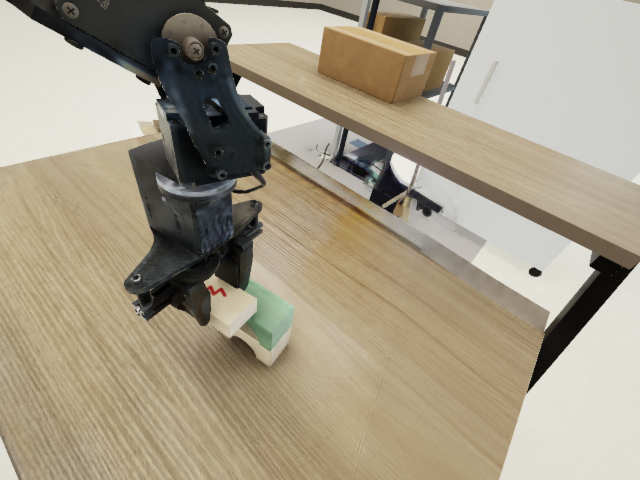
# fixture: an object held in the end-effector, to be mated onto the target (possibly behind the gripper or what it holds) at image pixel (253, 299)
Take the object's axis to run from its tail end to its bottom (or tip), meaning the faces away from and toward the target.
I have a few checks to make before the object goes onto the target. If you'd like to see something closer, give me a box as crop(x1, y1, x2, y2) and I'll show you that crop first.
crop(60, 150, 370, 460)
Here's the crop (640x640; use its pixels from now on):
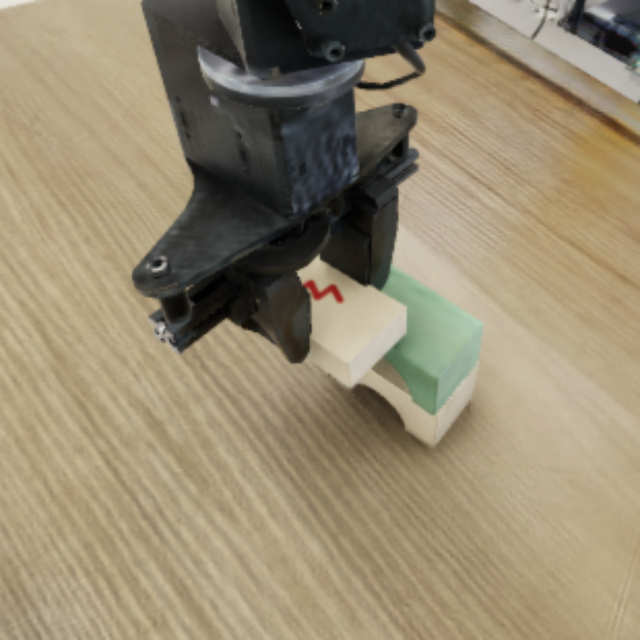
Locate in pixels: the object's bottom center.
(318, 318)
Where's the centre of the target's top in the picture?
(399, 307)
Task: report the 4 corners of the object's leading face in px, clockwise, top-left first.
(229, 305), (291, 259), (407, 331), (351, 389)
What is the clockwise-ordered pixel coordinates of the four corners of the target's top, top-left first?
(311, 293), (367, 246), (486, 322), (437, 379)
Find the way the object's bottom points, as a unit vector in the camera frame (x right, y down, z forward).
[-0.12, 0.76, 0.64]
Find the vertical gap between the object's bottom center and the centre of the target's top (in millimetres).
2
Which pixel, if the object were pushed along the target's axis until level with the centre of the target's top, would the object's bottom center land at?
(319, 322)
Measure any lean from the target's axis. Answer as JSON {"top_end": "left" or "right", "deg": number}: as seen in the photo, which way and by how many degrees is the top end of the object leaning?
{"top_end": "left", "deg": 2.6}
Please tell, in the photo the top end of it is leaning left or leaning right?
left
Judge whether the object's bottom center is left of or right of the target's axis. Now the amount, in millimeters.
30 mm left
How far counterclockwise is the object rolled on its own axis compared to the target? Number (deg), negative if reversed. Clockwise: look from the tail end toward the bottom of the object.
-0.3
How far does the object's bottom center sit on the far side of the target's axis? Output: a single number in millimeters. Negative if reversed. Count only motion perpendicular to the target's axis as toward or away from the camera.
-4
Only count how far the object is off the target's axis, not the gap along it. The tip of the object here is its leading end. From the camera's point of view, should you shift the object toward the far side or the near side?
The far side
